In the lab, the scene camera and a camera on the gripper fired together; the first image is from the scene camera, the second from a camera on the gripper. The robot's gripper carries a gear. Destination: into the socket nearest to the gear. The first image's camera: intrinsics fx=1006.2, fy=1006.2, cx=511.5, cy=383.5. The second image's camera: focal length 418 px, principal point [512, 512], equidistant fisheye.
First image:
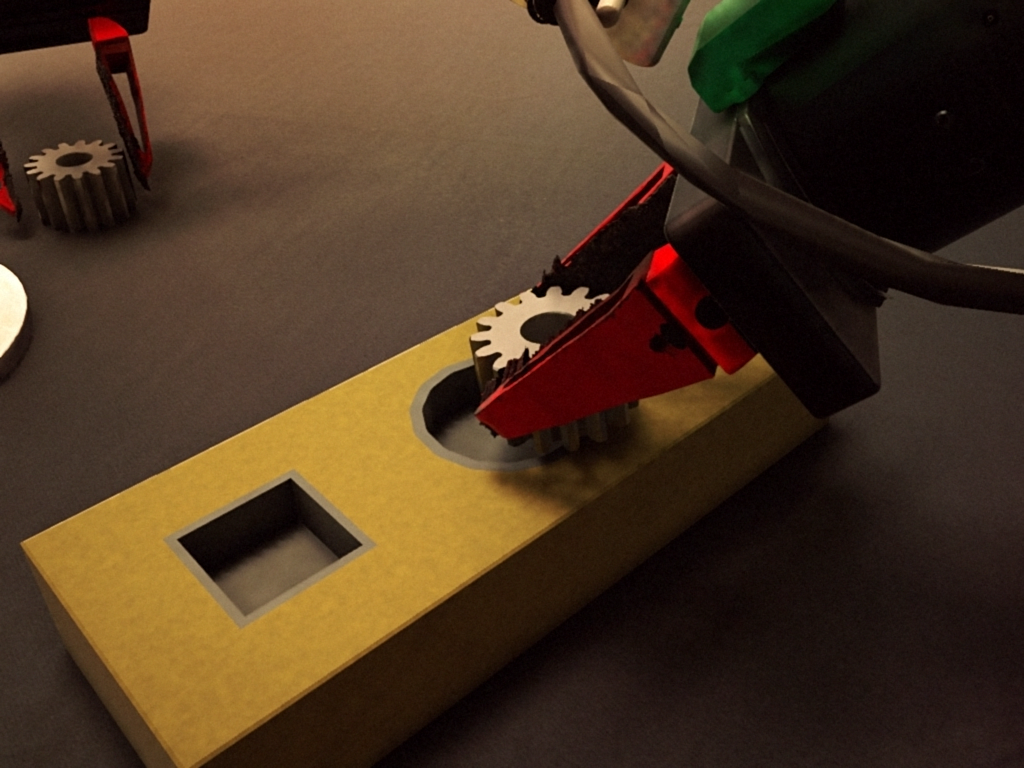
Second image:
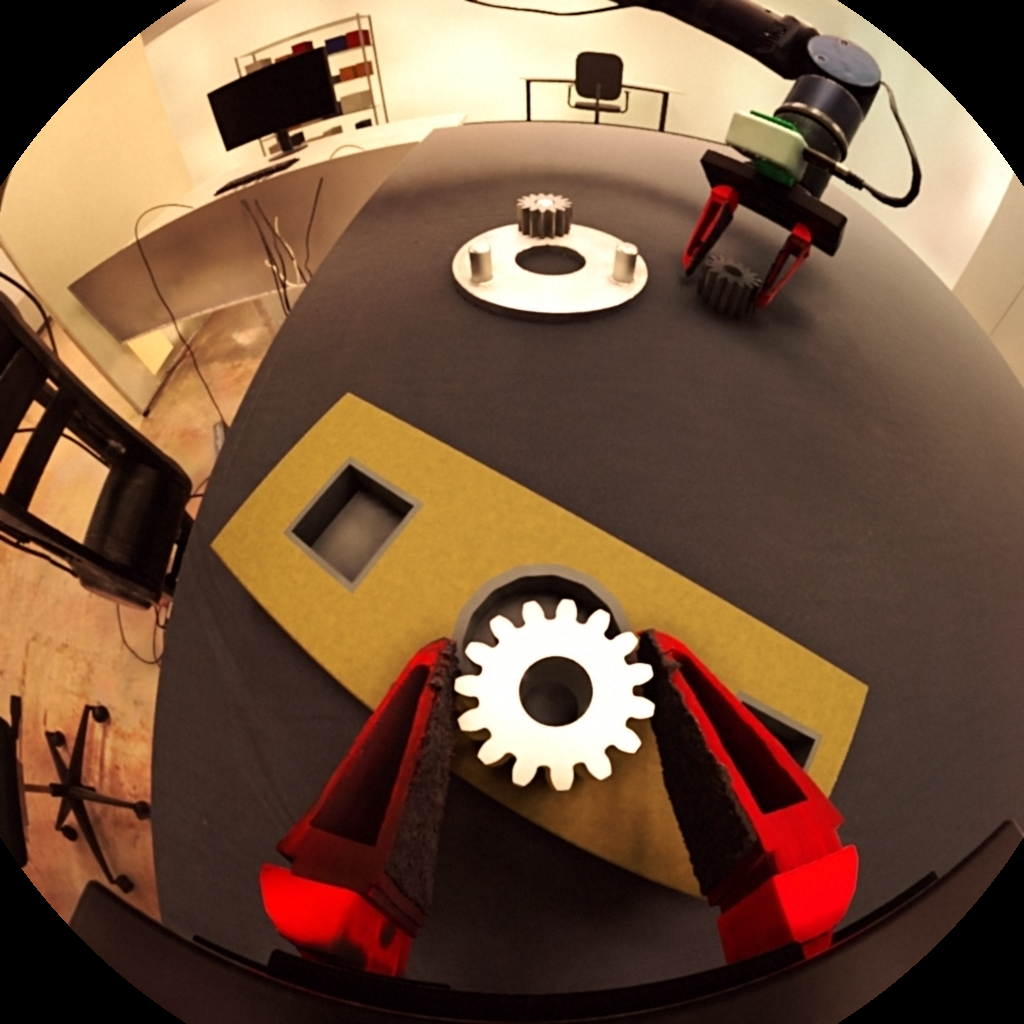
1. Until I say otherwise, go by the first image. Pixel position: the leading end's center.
[561, 404]
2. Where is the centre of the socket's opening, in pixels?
[503, 408]
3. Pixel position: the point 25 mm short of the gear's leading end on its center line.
[549, 327]
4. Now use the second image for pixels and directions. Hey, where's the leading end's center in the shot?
[549, 709]
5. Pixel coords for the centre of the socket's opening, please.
[543, 651]
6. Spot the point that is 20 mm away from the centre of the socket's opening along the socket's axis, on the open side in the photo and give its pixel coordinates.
[546, 638]
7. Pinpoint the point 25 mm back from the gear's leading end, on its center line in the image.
[556, 690]
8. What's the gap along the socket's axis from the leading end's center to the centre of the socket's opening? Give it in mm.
3.4 mm
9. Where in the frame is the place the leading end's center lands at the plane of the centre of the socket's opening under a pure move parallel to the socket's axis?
[549, 709]
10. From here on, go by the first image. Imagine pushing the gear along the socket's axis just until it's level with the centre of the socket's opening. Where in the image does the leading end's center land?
[561, 414]
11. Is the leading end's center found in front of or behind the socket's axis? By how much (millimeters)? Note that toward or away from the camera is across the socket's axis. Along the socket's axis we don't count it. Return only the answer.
in front, 2.5 mm
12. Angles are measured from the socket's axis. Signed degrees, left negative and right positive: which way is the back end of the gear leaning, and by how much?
-8.3°
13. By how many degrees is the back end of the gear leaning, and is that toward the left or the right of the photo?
8.3°, toward the left.
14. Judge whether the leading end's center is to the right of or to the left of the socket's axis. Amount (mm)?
right, 16.1 mm
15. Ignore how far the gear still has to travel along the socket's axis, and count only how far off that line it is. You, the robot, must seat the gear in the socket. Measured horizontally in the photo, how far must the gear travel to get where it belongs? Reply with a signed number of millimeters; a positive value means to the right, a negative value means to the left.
-16.1 mm
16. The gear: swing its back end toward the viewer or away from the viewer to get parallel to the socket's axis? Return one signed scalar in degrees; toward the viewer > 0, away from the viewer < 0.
2.0
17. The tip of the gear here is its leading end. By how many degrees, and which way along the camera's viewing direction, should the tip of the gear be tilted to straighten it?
2.0° away from the camera
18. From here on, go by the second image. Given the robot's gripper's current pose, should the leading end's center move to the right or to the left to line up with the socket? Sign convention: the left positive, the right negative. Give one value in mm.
1.3
